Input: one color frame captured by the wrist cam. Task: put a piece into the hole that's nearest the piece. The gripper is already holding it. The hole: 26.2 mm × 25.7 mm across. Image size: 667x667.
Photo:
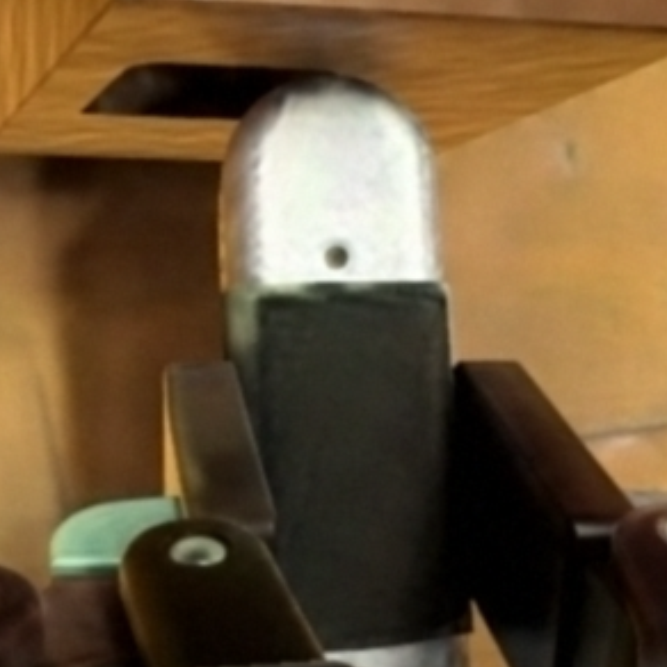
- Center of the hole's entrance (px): (206, 93)
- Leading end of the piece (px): (316, 101)
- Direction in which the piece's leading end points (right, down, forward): [-0.03, -0.98, 0.18]
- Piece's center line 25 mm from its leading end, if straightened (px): (323, 313)
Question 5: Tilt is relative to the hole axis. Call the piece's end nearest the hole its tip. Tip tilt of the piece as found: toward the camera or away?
As found, the tip is tilted 5.2° away from the camera.
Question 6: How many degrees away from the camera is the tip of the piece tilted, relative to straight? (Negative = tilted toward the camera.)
5.2°
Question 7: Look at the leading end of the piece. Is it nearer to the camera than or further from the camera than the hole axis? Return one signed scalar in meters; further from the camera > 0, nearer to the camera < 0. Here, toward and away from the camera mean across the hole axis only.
-0.002
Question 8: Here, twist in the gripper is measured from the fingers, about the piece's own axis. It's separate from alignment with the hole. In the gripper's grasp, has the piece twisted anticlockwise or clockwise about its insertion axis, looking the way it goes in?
Anticlockwise
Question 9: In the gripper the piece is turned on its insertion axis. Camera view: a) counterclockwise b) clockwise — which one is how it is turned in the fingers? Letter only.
a
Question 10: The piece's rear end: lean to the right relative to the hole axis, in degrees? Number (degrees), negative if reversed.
1.1
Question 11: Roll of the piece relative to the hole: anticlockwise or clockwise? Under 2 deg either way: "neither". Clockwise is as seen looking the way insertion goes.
Anticlockwise
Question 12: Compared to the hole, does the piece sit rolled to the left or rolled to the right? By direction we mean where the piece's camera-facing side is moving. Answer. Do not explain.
Left
